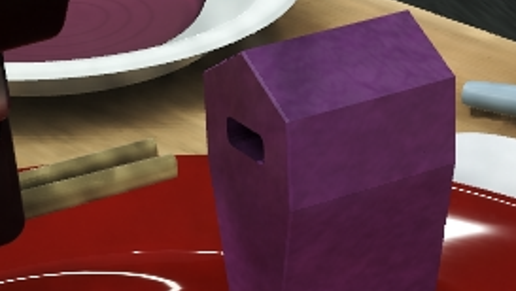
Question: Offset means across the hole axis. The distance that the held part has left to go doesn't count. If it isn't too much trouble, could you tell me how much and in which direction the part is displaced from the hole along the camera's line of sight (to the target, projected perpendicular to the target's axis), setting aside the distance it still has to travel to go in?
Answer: 4.9 mm toward the camera

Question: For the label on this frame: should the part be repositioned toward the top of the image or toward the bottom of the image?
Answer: Bottom

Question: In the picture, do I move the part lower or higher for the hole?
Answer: Move it lower in the picture.
